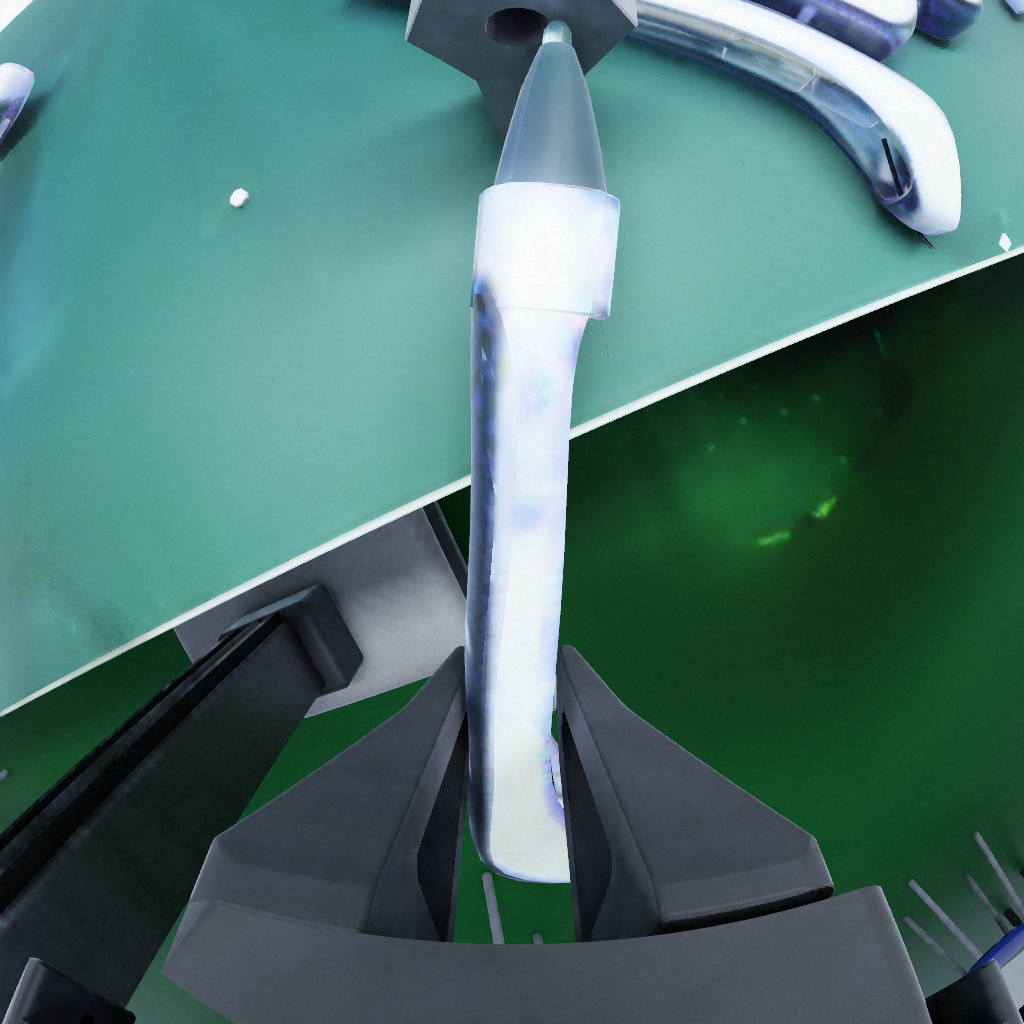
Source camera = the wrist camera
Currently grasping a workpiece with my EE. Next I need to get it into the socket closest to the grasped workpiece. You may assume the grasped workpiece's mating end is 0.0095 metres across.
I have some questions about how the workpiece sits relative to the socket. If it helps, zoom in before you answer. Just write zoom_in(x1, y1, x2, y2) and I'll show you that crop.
zoom_in(420, 0, 700, 280)
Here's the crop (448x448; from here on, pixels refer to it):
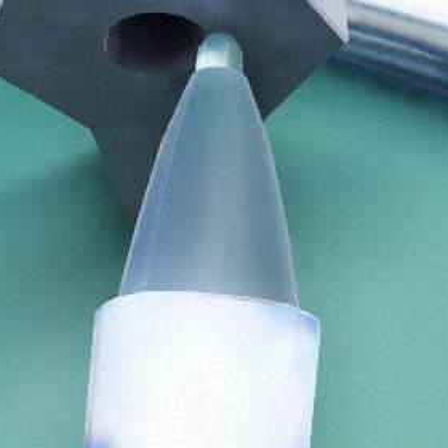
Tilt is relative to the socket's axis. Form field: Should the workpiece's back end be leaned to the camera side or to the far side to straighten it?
The back end should be leaned 10° to the camera side.
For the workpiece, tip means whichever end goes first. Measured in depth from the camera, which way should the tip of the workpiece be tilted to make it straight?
Away from the camera
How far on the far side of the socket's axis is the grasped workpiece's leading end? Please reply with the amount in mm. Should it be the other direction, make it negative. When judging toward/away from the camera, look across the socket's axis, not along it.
-4.2
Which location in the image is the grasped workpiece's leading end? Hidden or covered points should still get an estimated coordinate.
(219, 38)
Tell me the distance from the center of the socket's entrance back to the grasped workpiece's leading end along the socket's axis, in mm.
2.6
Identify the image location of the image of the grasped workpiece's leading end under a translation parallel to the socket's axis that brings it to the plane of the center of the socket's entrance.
(219, 22)
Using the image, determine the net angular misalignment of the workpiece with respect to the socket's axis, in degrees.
10
